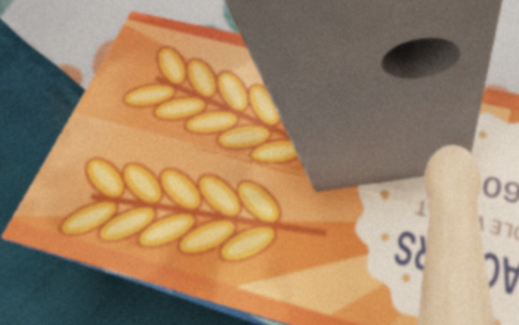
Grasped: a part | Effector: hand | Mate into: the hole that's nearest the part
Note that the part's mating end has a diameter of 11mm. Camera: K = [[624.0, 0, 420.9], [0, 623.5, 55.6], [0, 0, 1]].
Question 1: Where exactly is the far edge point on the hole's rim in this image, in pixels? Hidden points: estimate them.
(424,77)

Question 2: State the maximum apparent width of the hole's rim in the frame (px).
80

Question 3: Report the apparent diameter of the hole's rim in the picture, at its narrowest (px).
39

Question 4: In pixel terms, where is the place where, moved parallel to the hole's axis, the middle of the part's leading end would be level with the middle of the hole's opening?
(436,69)

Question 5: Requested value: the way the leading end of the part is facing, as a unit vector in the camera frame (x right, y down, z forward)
[0.02, -0.70, 0.71]

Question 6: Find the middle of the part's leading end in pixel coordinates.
(452,149)

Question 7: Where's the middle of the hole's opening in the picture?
(421,59)

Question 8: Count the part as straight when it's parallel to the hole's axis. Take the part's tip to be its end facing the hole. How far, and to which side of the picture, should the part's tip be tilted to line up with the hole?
7.9° to the left

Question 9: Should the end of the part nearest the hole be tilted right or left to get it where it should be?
left

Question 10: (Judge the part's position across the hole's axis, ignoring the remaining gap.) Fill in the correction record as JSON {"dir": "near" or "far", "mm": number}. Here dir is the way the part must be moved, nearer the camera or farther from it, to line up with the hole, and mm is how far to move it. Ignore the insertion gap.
{"dir": "near", "mm": 5.8}

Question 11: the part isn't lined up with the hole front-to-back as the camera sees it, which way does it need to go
forward, toward the camera

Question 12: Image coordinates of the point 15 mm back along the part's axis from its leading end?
(453,215)

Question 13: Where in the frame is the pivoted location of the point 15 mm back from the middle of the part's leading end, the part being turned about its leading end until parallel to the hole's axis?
(466,223)

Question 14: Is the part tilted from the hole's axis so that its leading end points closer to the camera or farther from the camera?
farther

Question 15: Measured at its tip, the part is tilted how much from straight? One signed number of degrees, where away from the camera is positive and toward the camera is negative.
+16.6°

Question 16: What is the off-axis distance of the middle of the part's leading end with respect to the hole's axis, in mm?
6.5
